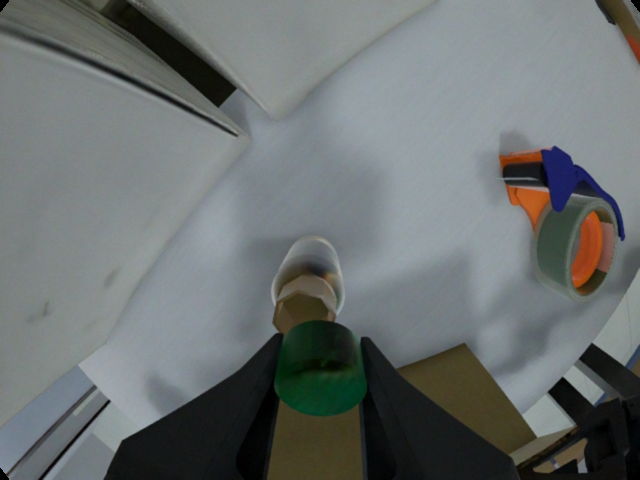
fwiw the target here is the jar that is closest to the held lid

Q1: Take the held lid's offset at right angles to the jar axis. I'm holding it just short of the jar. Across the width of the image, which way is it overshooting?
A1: To the right.
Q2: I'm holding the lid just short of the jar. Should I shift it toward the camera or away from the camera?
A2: I should shift it toward the camera.
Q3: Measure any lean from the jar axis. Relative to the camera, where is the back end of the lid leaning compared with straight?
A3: Away from the camera
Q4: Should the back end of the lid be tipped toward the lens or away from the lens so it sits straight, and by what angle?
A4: Toward the lens, 7.7°
